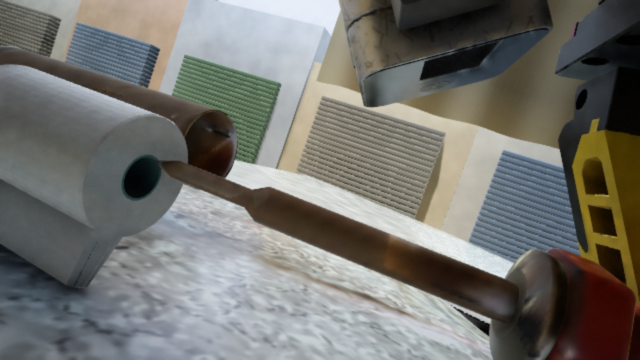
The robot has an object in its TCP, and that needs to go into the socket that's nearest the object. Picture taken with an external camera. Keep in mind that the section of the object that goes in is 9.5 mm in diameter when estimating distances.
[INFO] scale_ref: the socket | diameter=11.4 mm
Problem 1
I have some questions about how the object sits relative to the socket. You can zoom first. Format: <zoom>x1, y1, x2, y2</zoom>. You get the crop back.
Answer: <zoom>60, 40, 280, 260</zoom>
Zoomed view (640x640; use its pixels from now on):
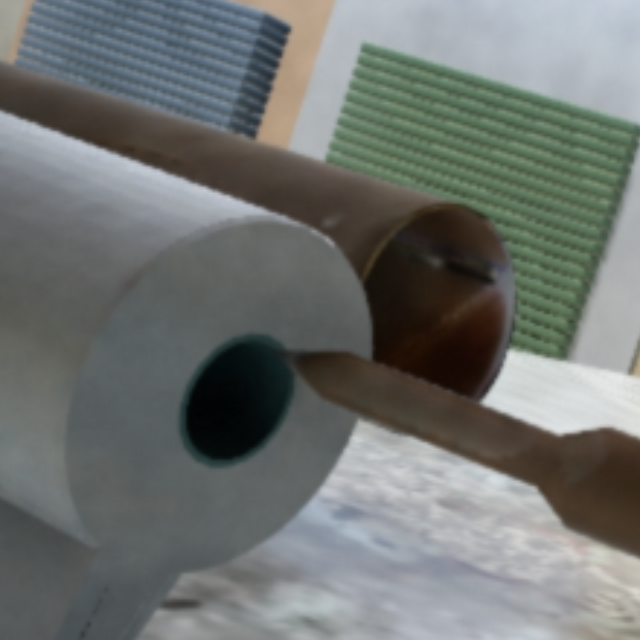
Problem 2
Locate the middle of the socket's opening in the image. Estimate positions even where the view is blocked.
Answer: [239, 401]
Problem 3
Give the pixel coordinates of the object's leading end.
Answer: [270, 350]
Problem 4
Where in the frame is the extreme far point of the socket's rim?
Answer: [280, 417]
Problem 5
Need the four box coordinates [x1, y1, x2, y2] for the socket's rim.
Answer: [186, 341, 288, 460]
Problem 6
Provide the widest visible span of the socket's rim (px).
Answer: 130 px
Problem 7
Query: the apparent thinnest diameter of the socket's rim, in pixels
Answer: 91 px
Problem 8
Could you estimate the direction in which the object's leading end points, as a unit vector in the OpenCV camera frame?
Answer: [-0.92, -0.35, 0.15]
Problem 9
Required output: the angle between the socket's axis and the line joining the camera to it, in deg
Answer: 48 degrees
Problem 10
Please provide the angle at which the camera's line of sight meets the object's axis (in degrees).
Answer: 59 degrees
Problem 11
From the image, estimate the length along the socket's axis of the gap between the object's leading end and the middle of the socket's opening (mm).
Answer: 1.3 mm
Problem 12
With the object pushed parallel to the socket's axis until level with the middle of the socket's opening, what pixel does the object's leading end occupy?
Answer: [259, 345]
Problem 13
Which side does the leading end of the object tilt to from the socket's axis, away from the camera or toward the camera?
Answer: Toward
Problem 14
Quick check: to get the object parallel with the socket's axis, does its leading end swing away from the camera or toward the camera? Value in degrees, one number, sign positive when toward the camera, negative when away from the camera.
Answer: -10
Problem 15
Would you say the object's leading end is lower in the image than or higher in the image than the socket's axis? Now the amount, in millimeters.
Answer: Higher, 5.3 mm
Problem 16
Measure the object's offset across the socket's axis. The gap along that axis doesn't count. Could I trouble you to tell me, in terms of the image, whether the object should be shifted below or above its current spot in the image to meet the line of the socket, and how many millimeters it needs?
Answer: Below, 5.3 mm
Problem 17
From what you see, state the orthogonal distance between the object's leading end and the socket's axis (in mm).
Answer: 5.4 mm
